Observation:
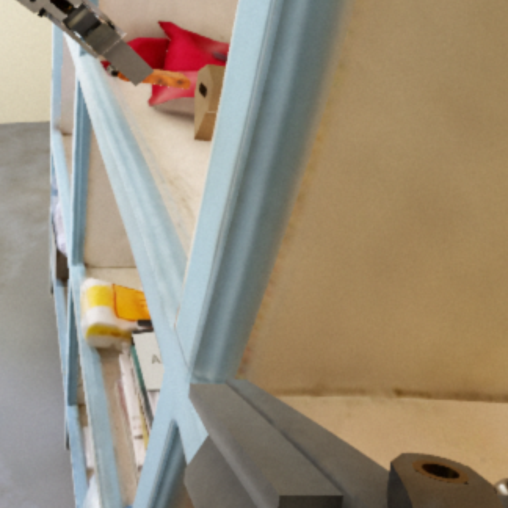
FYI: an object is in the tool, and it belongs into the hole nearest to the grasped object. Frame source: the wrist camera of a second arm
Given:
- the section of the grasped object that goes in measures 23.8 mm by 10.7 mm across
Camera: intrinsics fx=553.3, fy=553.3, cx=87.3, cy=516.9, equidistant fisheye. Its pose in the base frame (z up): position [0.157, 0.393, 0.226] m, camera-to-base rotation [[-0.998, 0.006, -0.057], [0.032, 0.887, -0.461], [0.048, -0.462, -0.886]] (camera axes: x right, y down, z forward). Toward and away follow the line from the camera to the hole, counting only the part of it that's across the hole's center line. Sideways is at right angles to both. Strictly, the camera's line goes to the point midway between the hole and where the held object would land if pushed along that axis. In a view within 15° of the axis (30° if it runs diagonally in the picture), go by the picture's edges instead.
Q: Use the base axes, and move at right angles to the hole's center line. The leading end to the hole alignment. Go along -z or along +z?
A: -z
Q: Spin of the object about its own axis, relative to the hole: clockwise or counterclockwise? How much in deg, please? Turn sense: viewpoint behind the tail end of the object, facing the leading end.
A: Unclear from this view: probably between 15 degrees clockwise and 18 degrees counterclockwise. A closer look or another angle would help.
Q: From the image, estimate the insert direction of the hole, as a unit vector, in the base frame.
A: [-1.00, -0.07, 0.00]
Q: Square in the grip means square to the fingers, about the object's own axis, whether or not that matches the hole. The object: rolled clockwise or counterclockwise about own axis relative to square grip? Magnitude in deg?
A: Hard to tell from this view: probably between 20 degrees clockwise and 13 degrees counterclockwise. A closer look or another angle would help.
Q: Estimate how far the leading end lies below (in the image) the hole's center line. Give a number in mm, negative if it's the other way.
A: -7
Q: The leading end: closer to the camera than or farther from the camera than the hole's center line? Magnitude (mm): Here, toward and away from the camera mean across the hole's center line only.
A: Hard to tell from this view: somewhere between 3 mm closer and 18 mm farther. I'd look again from closer, or from another side.
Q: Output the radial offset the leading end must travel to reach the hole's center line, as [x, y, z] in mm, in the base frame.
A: [-0.8, 10.3, -4.4]
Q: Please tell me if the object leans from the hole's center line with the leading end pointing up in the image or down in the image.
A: down
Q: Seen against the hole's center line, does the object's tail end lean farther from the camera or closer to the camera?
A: closer
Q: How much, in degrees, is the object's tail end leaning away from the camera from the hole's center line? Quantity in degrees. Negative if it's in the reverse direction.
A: -14
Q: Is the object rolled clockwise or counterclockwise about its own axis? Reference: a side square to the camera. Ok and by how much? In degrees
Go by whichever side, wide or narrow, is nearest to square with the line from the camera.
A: Unclear from this view: probably between 46 degrees clockwise and 13 degrees clockwise. A closer look or another angle would help.
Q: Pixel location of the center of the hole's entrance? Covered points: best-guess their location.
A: (202, 90)
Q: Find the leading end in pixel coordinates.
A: (185, 81)
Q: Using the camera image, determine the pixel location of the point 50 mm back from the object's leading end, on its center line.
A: (137, 74)
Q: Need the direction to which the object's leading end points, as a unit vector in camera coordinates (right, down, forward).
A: [0.93, -0.20, 0.30]
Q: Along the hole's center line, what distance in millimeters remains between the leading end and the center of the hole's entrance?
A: 16 mm
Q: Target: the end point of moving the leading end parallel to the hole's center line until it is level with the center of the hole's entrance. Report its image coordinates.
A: (200, 82)
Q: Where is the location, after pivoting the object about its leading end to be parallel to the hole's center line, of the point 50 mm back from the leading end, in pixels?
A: (133, 77)
